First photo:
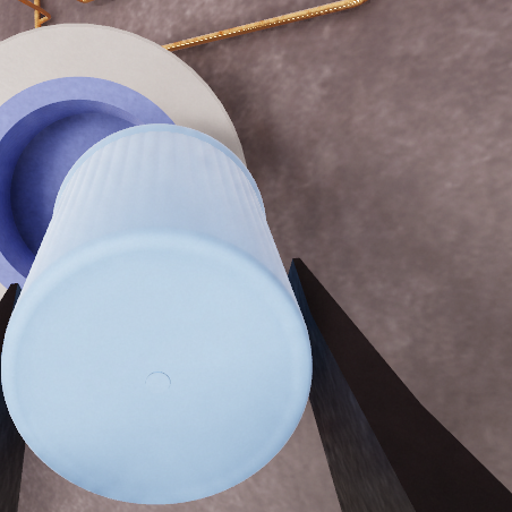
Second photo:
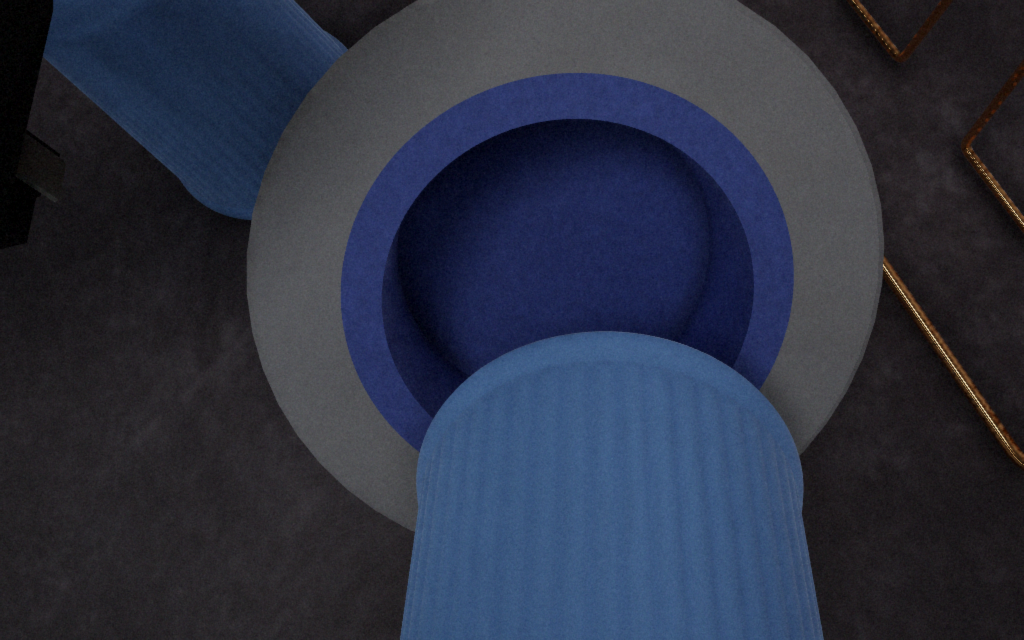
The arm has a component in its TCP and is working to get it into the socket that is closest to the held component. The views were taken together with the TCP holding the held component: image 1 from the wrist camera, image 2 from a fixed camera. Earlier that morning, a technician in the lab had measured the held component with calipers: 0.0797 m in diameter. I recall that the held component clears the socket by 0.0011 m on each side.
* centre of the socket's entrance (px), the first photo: (82, 202)
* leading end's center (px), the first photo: (160, 233)
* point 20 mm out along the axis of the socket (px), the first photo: (74, 203)
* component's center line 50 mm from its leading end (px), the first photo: (159, 278)
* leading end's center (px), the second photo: (604, 495)
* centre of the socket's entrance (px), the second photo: (568, 308)
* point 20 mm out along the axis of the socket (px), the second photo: (579, 346)
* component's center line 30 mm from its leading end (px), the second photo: (605, 607)
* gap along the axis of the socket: 22.2 mm
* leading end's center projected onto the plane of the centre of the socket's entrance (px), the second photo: (590, 440)
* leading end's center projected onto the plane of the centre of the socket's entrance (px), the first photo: (160, 228)

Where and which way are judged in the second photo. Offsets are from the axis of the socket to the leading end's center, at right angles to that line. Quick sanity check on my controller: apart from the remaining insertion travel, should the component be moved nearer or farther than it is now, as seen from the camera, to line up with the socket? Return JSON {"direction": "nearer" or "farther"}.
{"direction": "nearer"}

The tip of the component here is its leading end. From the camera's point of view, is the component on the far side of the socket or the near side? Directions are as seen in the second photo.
The far side

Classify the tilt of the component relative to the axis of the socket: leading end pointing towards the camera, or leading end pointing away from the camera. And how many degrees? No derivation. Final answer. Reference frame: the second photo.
towards, 2.4°

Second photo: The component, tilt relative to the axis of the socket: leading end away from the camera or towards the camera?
towards

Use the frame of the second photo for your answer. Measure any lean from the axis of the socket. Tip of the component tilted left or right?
Right

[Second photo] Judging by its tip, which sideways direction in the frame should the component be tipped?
Left

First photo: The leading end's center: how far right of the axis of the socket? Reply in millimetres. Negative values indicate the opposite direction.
32.3

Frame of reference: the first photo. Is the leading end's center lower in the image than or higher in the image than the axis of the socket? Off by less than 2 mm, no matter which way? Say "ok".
lower
